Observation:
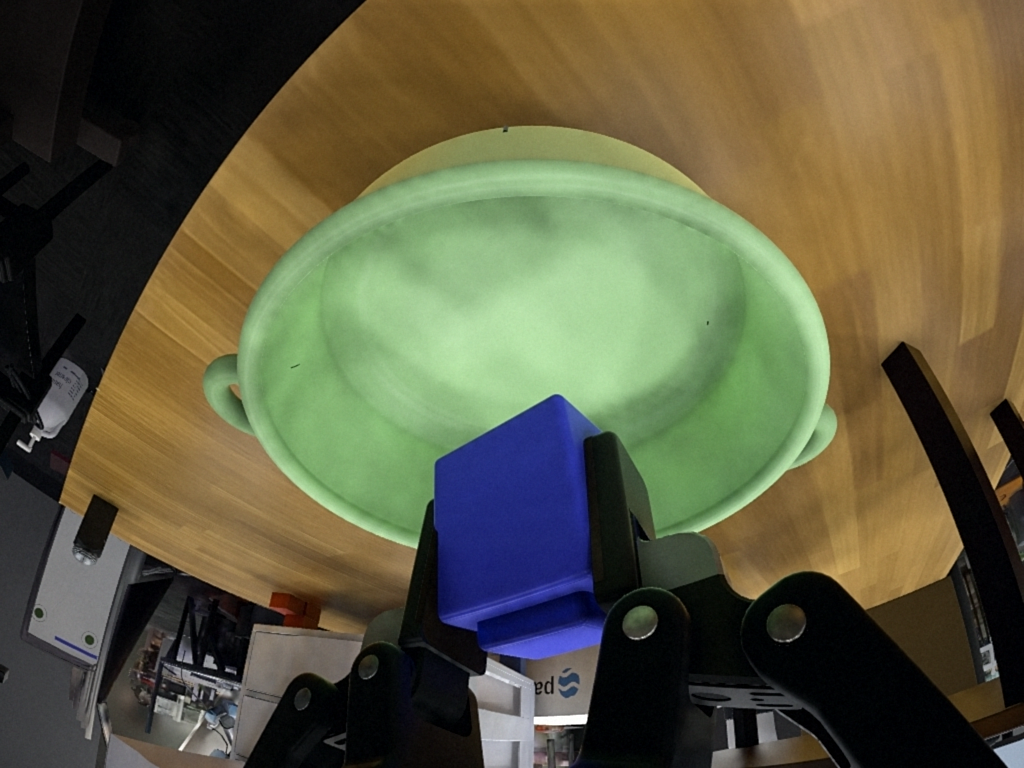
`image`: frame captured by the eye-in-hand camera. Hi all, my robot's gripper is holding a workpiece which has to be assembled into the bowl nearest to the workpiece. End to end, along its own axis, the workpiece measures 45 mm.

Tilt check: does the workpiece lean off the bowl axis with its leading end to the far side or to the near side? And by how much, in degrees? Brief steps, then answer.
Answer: Leading end at (532, 455)
30 mm back along its center line: (548, 573)
If it were straight, that would be at (531, 575)
The difference has a component of 1.1 px to the near side
At about 1.58 px/mm, that's 1.1 / 1.58 = 0.7 mm
Its rear end leans asin(0.7 / 30) = 1° that way, so its leading end points to the far side
Final answer: 1 degree to the far side
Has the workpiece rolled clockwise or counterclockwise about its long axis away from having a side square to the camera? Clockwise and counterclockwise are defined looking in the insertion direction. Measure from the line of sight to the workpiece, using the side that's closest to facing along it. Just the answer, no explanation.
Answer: Counterclockwise
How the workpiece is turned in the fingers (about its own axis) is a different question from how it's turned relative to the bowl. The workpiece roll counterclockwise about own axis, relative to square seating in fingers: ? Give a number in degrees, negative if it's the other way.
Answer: 7
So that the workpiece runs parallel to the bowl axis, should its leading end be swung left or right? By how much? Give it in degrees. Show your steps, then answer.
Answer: Leading end at (532, 455)
30 mm back along its center line: (548, 573)
If it were straight, that would be at (531, 575)
The difference has a component of 16.6 px right
At about 4.86 px/mm, that's 16.6 / 4.86 = 3.4 mm
Its rear end leans asin(3.4 / 30) = 7° that way, so its leading end points left
Final answer: 7 degrees right
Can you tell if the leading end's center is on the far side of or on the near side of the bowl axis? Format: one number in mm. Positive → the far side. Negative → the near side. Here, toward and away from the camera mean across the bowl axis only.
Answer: -9.4
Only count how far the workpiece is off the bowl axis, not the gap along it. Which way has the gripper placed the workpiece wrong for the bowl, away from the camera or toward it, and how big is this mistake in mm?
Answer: Toward the camera, 9.4 mm.
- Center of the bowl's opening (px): (533, 461)
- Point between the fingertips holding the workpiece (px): (534, 488)
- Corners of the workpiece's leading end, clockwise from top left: (431, 458), (557, 387), (627, 451), (513, 505)
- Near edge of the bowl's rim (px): (532, 195)
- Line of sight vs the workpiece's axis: 56 degrees
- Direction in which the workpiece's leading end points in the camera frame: [-0.09, -0.72, 0.68]
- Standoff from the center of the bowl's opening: 4.4 mm
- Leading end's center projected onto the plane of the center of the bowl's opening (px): (532, 440)
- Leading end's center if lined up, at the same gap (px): (533, 476)
